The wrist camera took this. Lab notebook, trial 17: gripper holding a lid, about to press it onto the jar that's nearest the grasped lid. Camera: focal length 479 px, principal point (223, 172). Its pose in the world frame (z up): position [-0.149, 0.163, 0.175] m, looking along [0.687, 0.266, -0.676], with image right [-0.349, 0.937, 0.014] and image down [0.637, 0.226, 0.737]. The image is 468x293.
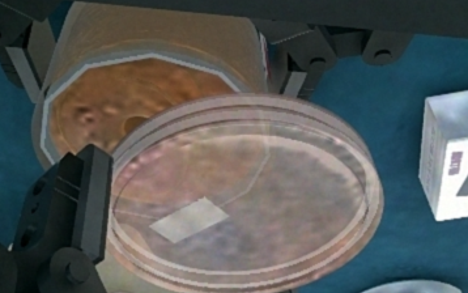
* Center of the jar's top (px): (157, 151)
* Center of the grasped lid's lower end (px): (238, 200)
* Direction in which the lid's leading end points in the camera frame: [-0.05, -0.73, 0.68]
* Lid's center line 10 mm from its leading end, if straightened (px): (239, 225)
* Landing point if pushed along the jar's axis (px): (235, 154)
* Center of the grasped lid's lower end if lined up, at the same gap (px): (151, 197)

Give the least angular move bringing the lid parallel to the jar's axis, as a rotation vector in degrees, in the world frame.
[1, 1, 0]

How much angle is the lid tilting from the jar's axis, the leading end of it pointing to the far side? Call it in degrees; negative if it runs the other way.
+1

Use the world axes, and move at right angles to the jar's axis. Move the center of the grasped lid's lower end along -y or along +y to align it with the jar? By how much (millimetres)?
26.5 mm -y

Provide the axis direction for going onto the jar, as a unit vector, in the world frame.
[0.00, 0.00, -1.00]

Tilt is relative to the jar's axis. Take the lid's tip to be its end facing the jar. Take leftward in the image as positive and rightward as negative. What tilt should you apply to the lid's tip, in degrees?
-2°
